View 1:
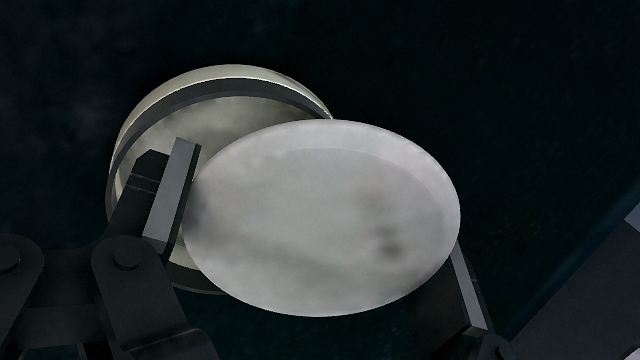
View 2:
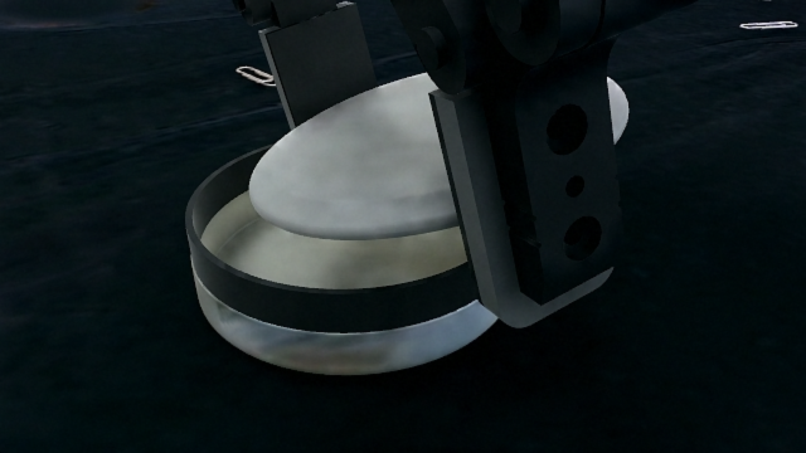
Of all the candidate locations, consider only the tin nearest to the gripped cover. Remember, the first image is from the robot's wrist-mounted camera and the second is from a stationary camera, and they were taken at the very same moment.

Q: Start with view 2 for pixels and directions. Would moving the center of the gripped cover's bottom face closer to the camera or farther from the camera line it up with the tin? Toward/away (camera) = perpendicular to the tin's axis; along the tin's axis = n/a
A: farther
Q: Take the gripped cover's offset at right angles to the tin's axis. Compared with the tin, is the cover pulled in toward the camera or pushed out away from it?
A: Pulled in
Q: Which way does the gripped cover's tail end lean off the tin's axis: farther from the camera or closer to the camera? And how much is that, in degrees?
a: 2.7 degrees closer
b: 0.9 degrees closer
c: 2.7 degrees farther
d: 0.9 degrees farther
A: c
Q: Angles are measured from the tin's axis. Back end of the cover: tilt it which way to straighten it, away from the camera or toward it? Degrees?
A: Toward the camera, 2.7°
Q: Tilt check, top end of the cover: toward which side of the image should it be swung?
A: Right
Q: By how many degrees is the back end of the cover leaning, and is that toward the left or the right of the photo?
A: 13.5°, toward the left.
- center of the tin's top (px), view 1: (240, 206)
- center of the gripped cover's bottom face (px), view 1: (321, 232)
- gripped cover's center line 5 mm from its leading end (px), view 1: (321, 245)
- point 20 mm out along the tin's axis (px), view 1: (247, 252)
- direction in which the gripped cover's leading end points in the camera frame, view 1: [-0.02, -0.65, 0.76]
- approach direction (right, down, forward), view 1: [-0.23, -0.55, 0.80]
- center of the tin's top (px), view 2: (354, 196)
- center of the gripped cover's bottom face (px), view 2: (433, 141)
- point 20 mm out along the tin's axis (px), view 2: (350, 112)
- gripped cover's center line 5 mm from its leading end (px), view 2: (427, 118)
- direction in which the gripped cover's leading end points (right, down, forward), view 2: [0.24, 0.85, 0.46]
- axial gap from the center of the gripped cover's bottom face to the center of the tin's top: 18.1 mm
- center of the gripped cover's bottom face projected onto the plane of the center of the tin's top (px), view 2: (432, 221)
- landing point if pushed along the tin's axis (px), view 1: (307, 193)
